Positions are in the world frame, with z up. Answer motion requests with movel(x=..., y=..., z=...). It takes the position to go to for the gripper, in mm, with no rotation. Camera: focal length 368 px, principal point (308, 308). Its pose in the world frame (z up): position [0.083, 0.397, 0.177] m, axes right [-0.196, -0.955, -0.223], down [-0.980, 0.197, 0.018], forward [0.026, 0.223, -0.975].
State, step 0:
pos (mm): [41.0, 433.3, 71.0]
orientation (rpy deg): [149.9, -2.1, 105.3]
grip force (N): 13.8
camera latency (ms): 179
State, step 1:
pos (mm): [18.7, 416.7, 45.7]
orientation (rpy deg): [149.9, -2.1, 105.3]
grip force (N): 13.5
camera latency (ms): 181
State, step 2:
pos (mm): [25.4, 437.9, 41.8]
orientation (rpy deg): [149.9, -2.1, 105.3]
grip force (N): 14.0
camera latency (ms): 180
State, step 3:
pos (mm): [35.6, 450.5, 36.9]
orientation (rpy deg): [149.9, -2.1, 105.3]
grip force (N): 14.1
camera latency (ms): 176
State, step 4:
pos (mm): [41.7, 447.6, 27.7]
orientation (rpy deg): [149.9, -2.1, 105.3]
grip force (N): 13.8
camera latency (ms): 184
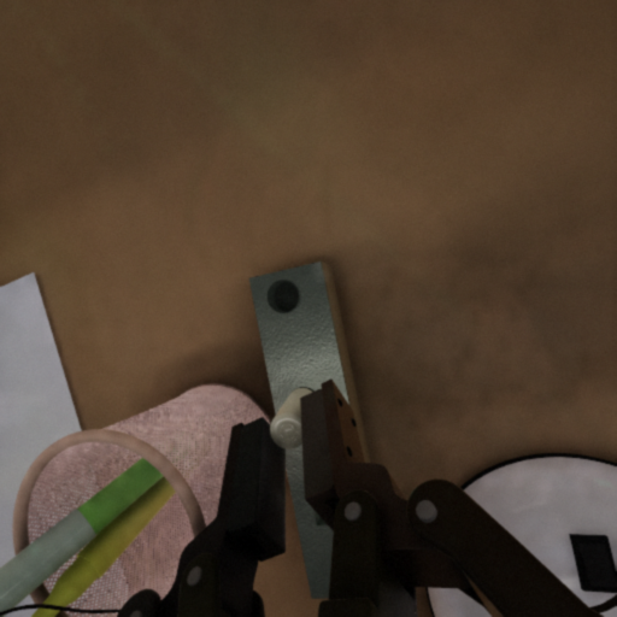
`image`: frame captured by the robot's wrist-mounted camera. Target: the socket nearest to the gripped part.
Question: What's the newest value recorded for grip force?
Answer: 13.8 N
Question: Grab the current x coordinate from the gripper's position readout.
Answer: 41.7
